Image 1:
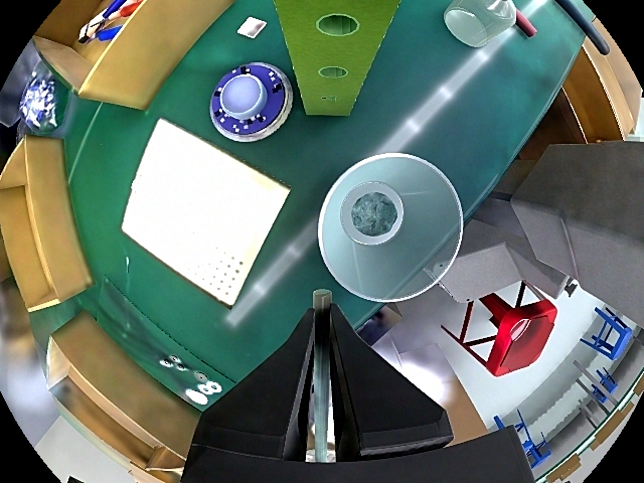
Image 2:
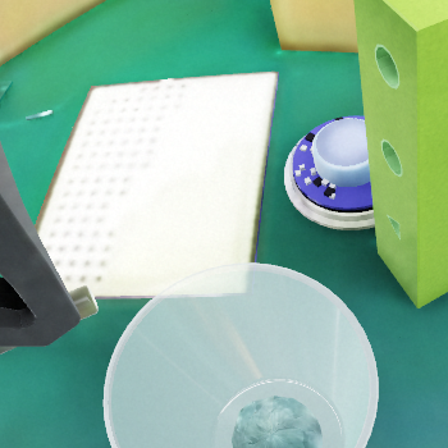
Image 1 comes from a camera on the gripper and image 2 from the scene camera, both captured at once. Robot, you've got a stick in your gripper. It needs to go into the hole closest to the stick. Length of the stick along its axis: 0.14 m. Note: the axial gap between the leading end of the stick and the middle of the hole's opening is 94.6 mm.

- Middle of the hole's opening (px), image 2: [391, 158]
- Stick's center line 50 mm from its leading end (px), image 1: [321, 378]
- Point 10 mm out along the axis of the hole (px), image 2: [362, 172]
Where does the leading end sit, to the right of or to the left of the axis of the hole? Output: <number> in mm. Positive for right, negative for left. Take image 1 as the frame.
-2.3
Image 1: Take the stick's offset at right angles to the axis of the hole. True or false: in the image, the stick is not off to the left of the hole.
False
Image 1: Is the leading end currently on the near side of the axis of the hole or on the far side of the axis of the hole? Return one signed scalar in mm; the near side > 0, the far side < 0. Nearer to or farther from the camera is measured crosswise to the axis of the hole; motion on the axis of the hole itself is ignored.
0.1
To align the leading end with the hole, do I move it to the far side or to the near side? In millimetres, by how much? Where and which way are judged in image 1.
Far side, 0.1 mm
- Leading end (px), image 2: [93, 298]
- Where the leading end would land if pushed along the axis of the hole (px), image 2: [387, 153]
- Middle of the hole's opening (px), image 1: [333, 72]
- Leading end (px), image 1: [322, 291]
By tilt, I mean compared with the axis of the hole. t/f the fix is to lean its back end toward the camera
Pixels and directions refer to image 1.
false
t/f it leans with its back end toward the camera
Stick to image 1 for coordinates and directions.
true
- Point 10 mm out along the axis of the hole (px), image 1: [332, 93]
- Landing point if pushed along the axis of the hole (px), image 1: [327, 72]
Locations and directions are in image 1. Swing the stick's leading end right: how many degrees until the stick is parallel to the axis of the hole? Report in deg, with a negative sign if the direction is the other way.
1
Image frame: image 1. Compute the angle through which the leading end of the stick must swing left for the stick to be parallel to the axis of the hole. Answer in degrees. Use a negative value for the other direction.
-1
